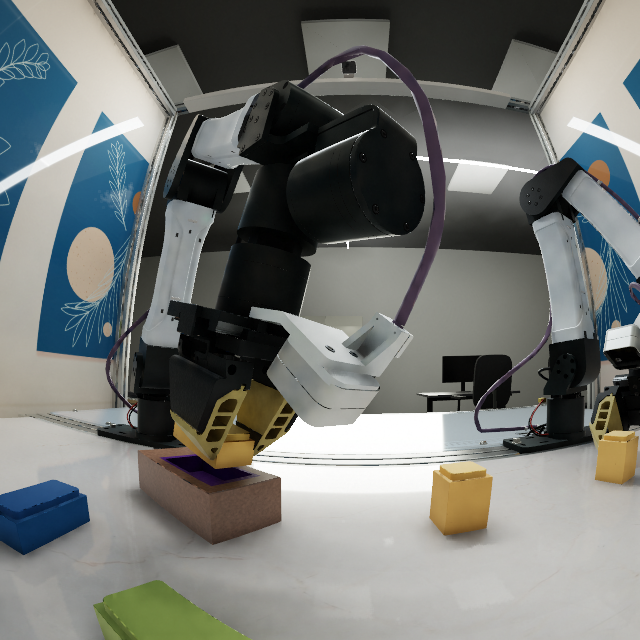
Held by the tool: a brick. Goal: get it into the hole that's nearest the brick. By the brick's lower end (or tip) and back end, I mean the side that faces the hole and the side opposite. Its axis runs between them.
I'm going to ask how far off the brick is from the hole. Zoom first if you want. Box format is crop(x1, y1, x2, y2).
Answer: crop(140, 390, 300, 550)
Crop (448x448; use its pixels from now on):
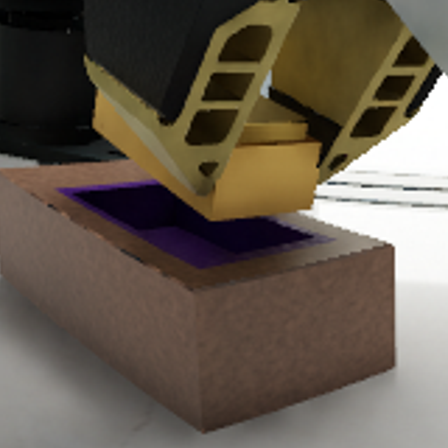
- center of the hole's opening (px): [183, 216]
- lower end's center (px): [195, 168]
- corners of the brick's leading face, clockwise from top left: [92, 127], [183, 127], [313, 210], [210, 221]
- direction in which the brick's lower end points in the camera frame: [-0.19, 0.98, -0.11]
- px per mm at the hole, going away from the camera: 1.0
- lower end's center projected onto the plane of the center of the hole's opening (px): [195, 211]

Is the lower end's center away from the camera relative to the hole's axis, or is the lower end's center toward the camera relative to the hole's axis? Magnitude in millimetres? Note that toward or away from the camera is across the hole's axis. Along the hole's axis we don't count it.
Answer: Hard to tell from this view: somewhere between 5.0 mm toward and 7.0 mm away. I'd look again from closer, or from another side.

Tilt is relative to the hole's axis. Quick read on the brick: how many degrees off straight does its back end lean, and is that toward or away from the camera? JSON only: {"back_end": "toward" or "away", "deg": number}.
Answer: {"back_end": "toward", "deg": 7}

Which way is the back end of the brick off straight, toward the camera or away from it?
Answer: Toward the camera, by 7°.

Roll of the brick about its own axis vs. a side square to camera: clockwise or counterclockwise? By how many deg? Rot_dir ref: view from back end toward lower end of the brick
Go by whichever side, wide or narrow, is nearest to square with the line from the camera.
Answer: counterclockwise, 35°

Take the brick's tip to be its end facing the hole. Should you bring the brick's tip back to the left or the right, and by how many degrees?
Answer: The right, 8°

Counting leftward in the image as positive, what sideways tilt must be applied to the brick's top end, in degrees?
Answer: 8°

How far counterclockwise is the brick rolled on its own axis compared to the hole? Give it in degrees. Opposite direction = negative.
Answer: 0
